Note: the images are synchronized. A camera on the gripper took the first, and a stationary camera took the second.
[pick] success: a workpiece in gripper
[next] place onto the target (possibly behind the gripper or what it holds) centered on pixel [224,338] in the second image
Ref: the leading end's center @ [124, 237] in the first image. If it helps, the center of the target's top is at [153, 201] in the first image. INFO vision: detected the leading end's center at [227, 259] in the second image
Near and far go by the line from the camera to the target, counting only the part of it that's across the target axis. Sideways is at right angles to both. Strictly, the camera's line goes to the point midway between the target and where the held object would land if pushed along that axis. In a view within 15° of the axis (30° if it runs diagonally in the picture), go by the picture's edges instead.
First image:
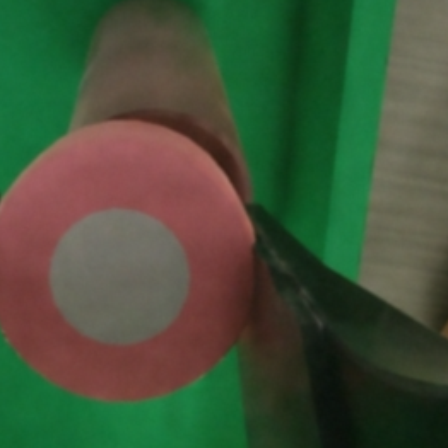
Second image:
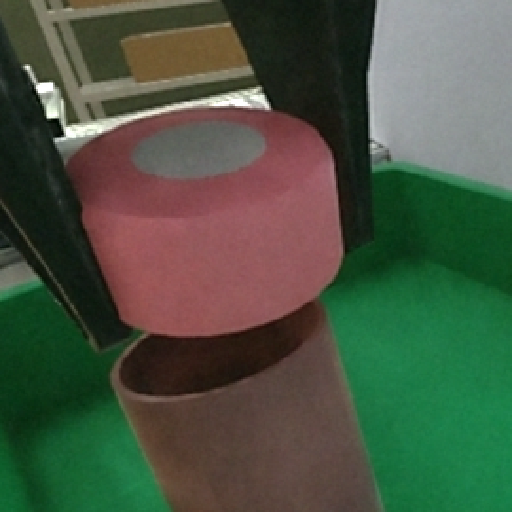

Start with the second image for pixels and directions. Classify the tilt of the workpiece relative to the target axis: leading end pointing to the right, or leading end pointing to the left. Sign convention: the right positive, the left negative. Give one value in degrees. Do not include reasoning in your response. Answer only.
-4
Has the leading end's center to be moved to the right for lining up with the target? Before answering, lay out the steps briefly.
Leading end at [227, 259], target at [224, 338]
Gap along the axis ≈ 16.0 mm
Pushed straight on, it lands at [251, 327]
Its miss has a component of 29.2 px to the right
Scale that way ≈ 5.34 px/mm
Offset = 29.2 / 5.34 = 5.5 mm
Answer: No
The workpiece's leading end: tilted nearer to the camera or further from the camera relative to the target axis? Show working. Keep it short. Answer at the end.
If it were straight, the workpiece would be seen about 70° from end-on
It's seen about 55° from end-on
Its rear end leans 70 - 55 = 15° nearer to the camera, so its leading end points further from the camera
Answer: Further
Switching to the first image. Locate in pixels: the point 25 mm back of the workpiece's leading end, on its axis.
[119, 277]
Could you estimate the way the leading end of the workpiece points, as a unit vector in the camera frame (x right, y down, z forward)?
[0.04, -0.10, 0.99]
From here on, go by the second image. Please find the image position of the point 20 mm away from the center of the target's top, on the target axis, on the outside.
[191, 251]
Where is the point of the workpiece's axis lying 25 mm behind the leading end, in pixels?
[201, 148]
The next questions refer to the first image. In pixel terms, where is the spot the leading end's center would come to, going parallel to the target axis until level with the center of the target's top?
[126, 198]
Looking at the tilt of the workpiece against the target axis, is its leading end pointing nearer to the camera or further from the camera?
Further
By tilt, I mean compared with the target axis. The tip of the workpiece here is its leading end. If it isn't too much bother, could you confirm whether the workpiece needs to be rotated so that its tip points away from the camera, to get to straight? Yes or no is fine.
No
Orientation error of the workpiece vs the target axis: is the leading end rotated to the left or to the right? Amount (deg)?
Right, 1 degree
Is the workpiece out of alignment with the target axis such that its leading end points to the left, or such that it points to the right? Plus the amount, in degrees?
Right, 1 degree
